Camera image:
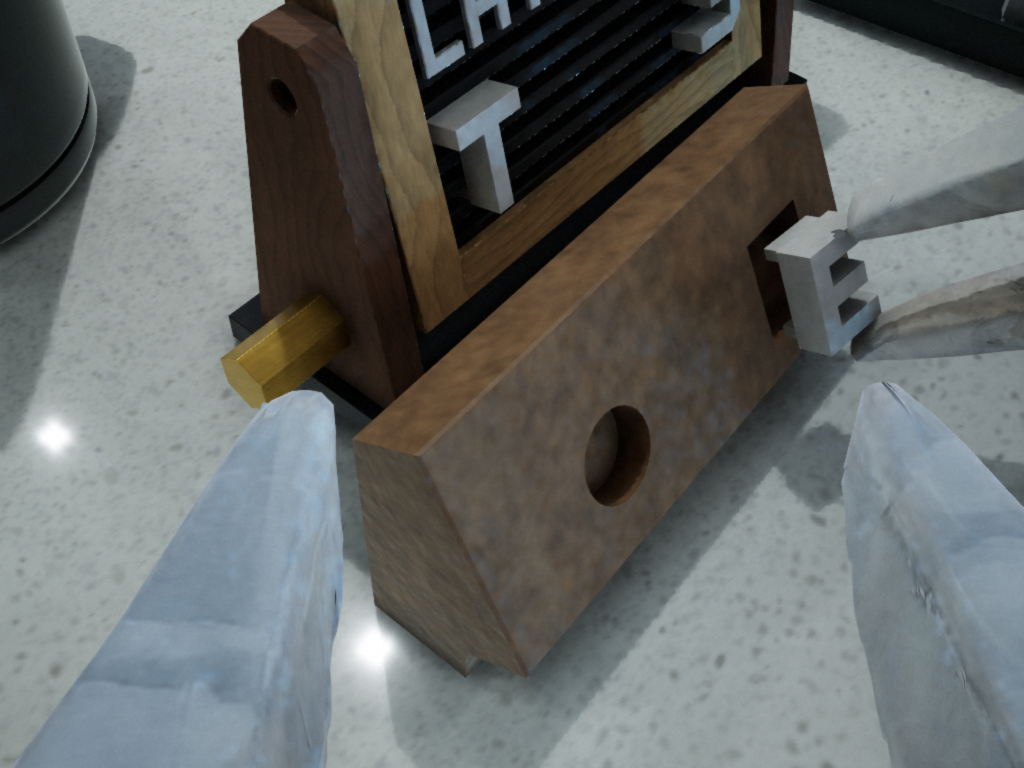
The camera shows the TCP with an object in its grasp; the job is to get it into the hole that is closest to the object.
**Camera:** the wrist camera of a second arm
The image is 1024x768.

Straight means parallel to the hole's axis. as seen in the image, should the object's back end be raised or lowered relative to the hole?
it should be raised.
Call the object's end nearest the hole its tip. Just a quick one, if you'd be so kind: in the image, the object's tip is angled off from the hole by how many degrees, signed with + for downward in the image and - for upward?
-6°
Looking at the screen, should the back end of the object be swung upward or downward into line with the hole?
upward
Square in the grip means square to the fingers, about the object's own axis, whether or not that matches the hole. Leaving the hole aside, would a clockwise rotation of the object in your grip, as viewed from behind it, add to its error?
Yes
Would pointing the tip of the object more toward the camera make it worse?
No
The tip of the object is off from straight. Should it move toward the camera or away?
toward
